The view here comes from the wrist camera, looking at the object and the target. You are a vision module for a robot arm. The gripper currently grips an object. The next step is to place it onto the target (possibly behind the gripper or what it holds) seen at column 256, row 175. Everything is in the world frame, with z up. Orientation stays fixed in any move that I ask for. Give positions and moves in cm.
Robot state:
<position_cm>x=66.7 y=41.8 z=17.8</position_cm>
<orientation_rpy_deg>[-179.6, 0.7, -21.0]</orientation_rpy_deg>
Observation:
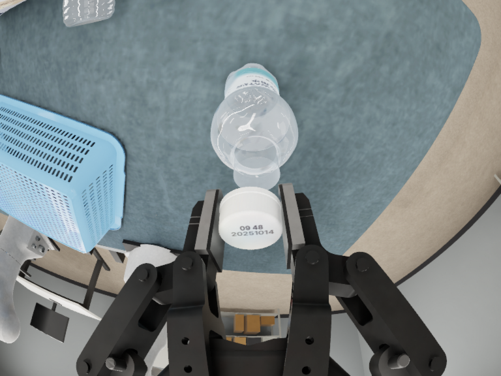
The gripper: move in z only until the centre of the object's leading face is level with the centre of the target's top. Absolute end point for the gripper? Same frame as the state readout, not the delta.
x=66.7 y=41.8 z=16.1

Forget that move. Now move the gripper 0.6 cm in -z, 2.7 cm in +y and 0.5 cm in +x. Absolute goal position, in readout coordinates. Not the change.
x=67.2 y=44.5 z=17.2
